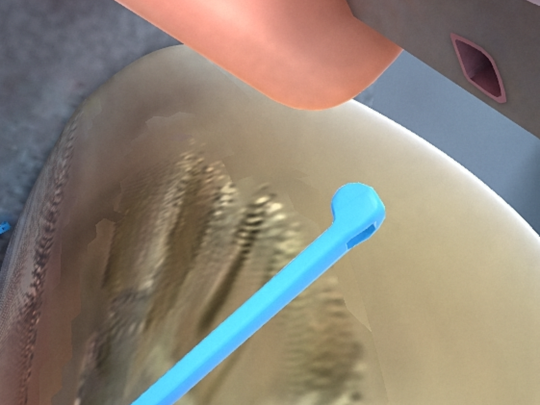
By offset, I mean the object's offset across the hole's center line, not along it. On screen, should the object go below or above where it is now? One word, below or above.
above

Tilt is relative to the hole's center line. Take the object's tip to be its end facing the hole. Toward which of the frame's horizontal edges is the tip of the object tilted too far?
Toward the top edge

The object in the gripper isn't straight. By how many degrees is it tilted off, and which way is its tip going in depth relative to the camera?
7°, tip away from the camera

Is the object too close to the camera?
Yes.

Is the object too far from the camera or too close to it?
Too close to the camera, by 10 mm.
